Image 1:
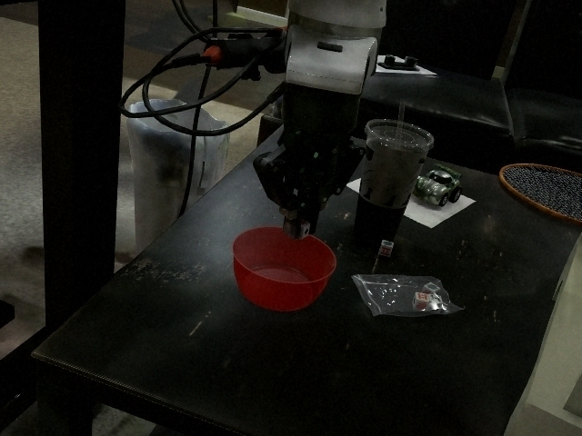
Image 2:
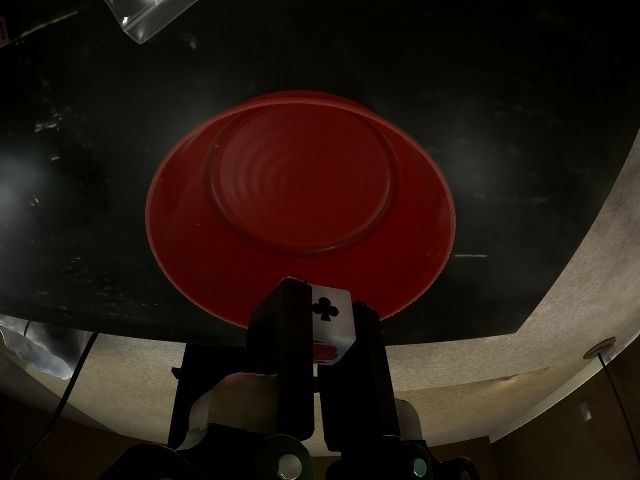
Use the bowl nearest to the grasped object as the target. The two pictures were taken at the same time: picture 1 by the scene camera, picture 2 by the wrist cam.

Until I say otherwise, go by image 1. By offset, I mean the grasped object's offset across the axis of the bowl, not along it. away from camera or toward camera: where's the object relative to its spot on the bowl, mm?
toward camera, 8.0 mm
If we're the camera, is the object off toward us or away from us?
toward us
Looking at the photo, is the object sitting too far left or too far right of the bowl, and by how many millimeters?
Too far right, 11.7 mm
